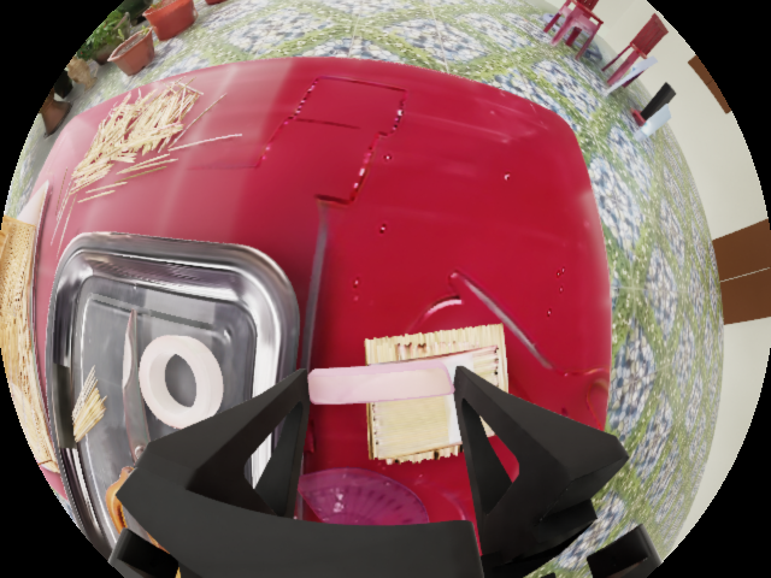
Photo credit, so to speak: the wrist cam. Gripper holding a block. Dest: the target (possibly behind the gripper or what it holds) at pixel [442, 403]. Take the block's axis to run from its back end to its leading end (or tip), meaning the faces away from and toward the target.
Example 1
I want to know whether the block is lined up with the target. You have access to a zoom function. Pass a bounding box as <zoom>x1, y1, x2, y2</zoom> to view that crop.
<zoom>160, 150, 570, 560</zoom>
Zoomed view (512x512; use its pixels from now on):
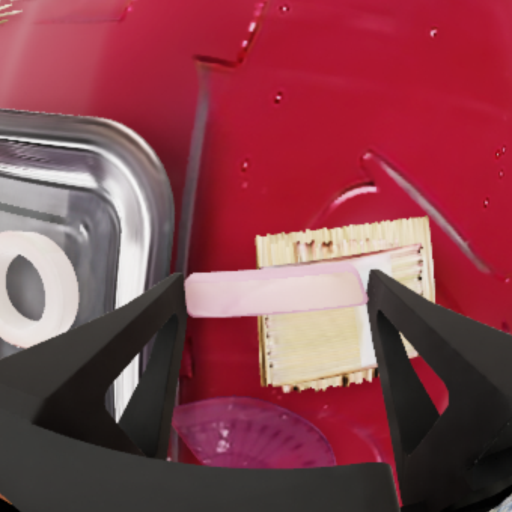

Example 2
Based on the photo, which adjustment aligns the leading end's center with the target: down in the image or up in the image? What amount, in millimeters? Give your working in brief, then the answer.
Leading end at [275, 287], target at [352, 316]
Gap along the axis ≈ 7.9 mm
Pushed straight on, it lands at [272, 284]
Its miss has a component of 36.9 px up in the image
Scale that way ≈ 2.43 px/mm
Offset = 36.9 / 2.43 = 15.2 mm
So: down, 15.2 mm

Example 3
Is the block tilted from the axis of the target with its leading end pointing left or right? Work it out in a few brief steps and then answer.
Leading end at [275, 287]
10 mm back along its center line: [274, 296]
If it were straight, that would be at [279, 291]
The difference has a component of 4.6 px left
At about 2.98 px/mm, that's 4.6 / 2.98 = 1.5 mm
Its back end leans asin(1.5 / 10) = 9° that way, so its leading end points right
So: right

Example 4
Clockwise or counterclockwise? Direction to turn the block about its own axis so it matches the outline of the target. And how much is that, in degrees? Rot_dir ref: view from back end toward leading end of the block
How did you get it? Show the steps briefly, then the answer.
Across its leading end, its midline runs from [190, 291] to [362, 278]
Matched to the target, that would run from [190, 289] to [362, 279]
So it's rolled about 1° counterclockwise
So: clockwise, 1°

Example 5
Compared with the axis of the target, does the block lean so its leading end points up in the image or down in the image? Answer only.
up

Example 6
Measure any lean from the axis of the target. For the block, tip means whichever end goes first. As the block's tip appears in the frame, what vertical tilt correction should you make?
Tip tilted down

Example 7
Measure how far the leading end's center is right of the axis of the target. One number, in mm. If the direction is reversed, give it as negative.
-32.7

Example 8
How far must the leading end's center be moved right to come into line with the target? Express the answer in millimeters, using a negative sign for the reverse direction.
32.7
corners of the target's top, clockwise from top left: [258, 262], [422, 241], [427, 354], [270, 388]
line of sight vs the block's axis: 19°
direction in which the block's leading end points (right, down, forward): [0.01, 0.01, 1.00]
